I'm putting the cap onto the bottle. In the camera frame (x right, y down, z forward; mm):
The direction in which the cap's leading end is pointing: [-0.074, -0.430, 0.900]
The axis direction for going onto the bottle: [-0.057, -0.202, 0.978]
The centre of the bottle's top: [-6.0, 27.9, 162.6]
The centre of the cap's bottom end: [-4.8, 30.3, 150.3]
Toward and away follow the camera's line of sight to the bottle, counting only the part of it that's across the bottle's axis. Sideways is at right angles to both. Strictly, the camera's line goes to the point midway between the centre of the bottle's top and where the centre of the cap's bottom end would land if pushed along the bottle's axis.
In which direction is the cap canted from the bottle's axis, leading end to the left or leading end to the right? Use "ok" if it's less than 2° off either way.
ok

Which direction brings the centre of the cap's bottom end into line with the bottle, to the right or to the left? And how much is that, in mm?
0.5 mm left

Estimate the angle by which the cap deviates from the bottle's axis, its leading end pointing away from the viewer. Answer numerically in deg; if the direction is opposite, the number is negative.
-14
